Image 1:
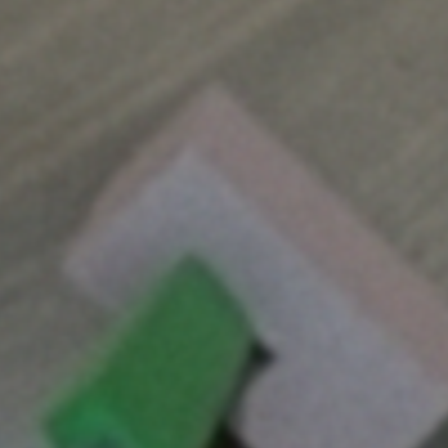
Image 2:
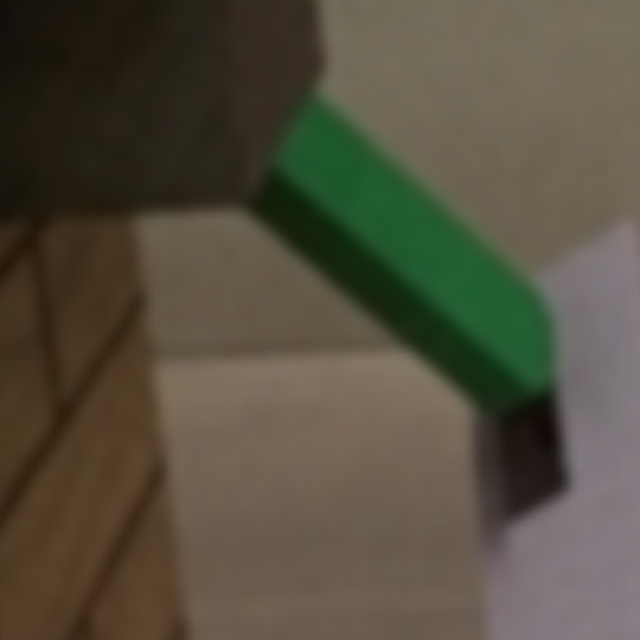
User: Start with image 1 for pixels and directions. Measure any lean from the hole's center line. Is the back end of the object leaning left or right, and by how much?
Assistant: Left, 4.1°

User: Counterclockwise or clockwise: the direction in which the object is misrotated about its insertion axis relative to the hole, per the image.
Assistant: clockwise

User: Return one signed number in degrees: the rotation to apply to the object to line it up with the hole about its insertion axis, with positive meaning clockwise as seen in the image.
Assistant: -6.3

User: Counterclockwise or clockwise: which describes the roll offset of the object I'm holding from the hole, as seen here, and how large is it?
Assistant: Clockwise, 6.3°.

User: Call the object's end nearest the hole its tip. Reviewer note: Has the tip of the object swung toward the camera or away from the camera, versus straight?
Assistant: The tip has swung 2.6° away from the camera.

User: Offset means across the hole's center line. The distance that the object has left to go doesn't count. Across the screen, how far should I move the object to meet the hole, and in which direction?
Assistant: 2.3 mm to the right

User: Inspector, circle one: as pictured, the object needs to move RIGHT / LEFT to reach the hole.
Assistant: Right

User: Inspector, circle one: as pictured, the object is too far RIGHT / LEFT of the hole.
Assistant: Left

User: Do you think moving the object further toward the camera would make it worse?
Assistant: Yes

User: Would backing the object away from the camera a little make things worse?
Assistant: No

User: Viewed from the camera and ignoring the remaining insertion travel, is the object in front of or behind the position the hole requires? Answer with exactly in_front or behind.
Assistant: in_front
